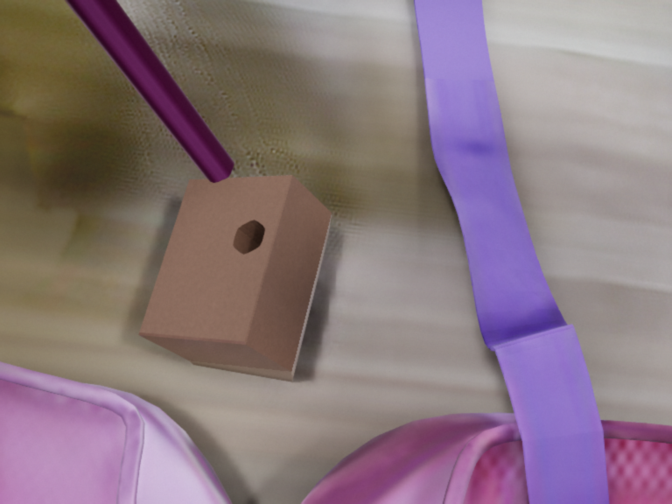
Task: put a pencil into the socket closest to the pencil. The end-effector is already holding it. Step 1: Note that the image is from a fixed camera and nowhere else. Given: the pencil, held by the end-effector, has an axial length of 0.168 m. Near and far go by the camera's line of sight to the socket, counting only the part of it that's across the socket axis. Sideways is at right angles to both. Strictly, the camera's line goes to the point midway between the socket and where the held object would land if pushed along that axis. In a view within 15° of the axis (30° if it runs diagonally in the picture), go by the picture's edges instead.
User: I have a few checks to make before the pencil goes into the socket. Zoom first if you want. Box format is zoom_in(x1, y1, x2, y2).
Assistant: zoom_in(80, 20, 360, 300)
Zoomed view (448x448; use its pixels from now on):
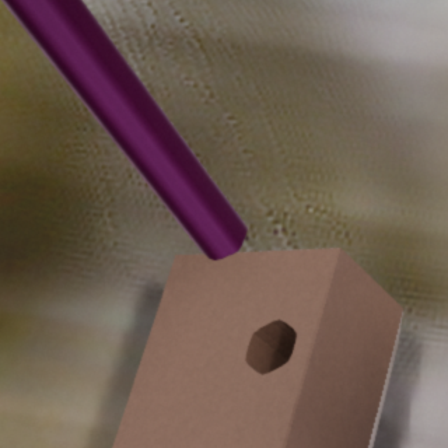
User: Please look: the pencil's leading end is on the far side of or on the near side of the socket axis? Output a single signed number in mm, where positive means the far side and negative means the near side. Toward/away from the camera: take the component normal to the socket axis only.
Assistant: -2.0
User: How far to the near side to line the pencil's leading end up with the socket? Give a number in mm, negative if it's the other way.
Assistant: -2.0
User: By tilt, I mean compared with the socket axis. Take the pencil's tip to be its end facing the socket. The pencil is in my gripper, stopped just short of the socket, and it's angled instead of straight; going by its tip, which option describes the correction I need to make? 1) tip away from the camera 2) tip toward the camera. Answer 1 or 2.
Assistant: 2
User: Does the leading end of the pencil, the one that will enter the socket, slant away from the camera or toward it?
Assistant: away
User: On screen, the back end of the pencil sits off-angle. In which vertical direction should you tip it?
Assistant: Down
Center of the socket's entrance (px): [270, 346]
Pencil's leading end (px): [225, 240]
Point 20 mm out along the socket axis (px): [200, 292]
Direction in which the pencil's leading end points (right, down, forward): [0.34, 0.52, 0.78]
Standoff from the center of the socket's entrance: 24.8 mm
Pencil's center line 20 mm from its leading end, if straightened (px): [143, 169]
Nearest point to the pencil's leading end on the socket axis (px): [182, 277]
